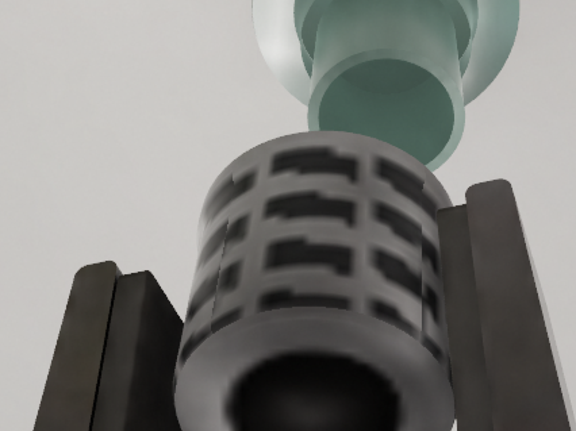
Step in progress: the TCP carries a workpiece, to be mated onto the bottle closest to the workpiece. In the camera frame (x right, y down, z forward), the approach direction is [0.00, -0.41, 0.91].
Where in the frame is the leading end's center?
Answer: [328, 235]
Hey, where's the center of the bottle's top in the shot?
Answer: [386, 118]
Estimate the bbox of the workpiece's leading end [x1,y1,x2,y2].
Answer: [200, 130, 458, 328]
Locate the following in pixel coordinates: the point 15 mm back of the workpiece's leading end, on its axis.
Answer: [320, 343]
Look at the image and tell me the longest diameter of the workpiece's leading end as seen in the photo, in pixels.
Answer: 258
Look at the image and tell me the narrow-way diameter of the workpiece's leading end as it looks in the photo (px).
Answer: 197
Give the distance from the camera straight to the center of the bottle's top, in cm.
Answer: 14.7 cm
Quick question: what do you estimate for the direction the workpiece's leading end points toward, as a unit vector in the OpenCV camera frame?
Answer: [0.02, -0.49, 0.87]
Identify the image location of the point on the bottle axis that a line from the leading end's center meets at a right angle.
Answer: [387, 244]
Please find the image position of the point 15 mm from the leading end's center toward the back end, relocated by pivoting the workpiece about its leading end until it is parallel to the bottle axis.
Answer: [322, 332]
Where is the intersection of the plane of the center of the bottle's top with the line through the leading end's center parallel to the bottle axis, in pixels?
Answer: [337, 110]
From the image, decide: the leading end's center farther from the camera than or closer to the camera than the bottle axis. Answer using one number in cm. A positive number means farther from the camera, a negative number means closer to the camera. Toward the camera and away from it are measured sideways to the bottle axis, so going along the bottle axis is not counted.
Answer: -0.1
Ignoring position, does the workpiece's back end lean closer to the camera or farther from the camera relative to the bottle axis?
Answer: farther
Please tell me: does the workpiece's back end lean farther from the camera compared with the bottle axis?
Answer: yes
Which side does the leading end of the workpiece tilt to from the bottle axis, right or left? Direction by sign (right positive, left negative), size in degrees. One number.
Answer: +0.7
